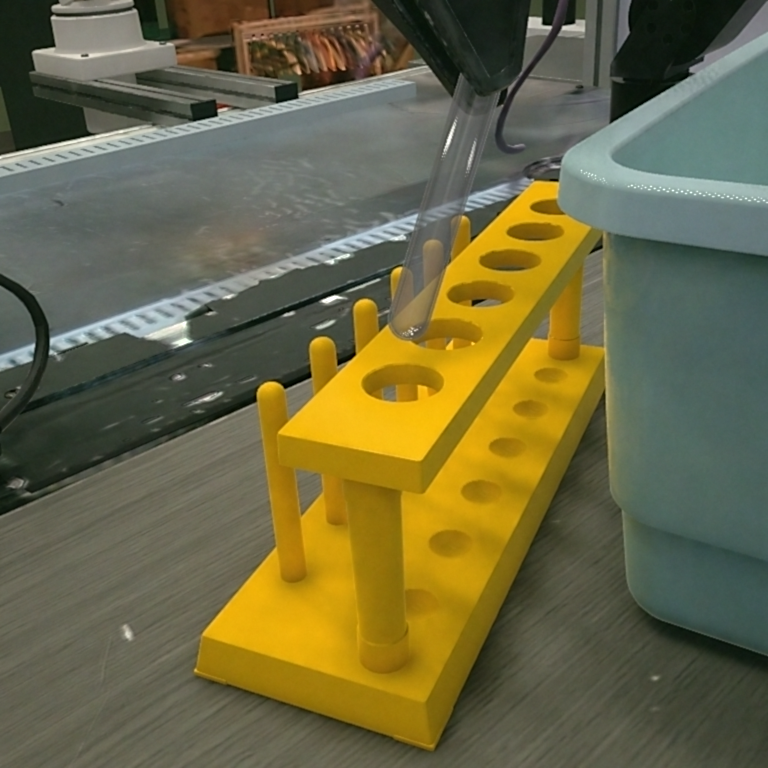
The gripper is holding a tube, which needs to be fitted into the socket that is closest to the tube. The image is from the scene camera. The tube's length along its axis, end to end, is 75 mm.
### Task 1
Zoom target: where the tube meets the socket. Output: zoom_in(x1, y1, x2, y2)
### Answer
zoom_in(310, 210, 570, 470)
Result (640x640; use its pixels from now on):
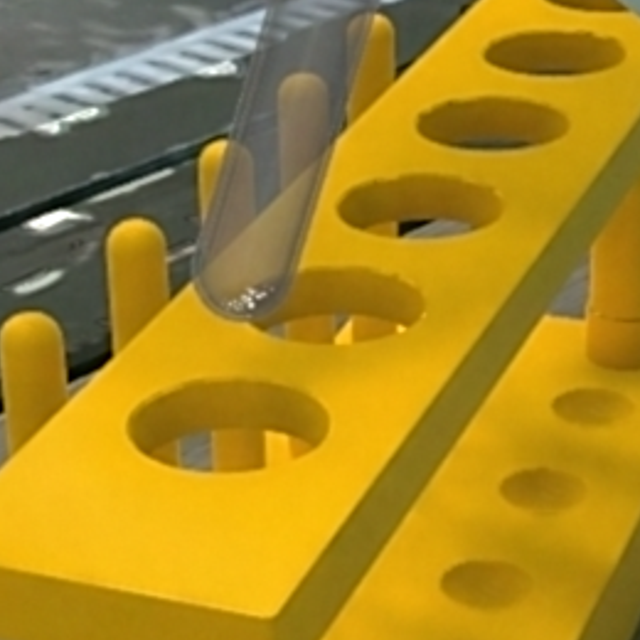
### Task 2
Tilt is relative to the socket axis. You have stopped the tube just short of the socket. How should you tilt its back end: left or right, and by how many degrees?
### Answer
Left, 20°
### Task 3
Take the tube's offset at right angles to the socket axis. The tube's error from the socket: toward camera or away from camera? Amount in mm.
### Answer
Away from camera, 10.3 mm.
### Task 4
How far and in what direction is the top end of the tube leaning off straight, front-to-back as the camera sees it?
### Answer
29° away from the camera
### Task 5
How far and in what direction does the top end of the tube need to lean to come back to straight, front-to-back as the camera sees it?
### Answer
29° toward the camera
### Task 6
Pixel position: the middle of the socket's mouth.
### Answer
(229, 422)
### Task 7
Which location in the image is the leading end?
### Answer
(227, 320)
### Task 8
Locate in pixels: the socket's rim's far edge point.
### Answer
(227, 377)
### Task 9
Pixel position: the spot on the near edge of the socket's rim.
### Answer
(232, 471)
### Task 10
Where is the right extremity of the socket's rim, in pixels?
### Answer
(330, 417)
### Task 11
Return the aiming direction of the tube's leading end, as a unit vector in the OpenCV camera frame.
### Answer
[-0.29, 0.96, -0.01]
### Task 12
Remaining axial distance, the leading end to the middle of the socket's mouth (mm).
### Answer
7.3 mm
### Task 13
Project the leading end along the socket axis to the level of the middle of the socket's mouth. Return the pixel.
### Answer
(230, 379)
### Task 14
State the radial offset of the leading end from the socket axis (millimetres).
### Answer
10.3
